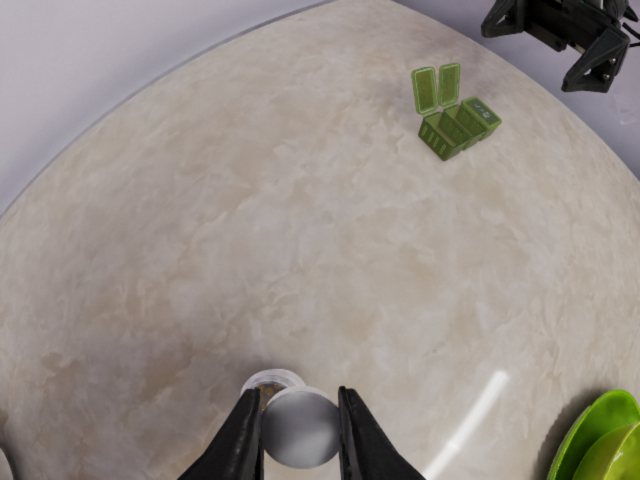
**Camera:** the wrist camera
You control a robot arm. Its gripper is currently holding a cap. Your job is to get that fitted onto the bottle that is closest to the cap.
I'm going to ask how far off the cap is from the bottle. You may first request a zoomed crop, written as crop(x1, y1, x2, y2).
crop(220, 280, 420, 480)
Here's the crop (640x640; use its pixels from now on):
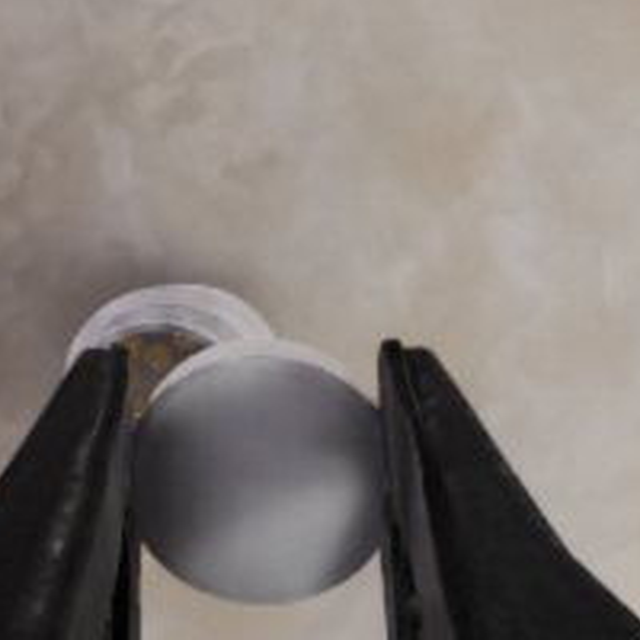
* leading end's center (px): (261, 456)
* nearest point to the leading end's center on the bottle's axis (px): (136, 432)
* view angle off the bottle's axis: 11°
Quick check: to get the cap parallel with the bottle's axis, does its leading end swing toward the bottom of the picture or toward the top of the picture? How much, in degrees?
4° down
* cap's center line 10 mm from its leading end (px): (261, 479)
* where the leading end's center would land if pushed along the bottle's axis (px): (264, 428)
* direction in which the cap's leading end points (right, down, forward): [-0.06, 0.34, 0.94]
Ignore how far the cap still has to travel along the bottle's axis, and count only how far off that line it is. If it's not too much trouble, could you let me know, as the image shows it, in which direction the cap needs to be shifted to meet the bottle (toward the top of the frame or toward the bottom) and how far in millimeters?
Toward the top of the frame, 2.4 mm
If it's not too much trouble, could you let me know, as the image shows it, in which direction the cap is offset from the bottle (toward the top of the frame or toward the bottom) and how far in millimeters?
Toward the bottom of the frame, 2.4 mm
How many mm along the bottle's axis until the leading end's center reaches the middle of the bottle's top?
Unclear from nearly end-on: about 18 to 32 mm. A look from the side would settle it.
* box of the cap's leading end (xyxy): [136, 338, 387, 566]
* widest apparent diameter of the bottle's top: 180 px
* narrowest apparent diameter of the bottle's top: 166 px
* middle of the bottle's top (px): (157, 408)
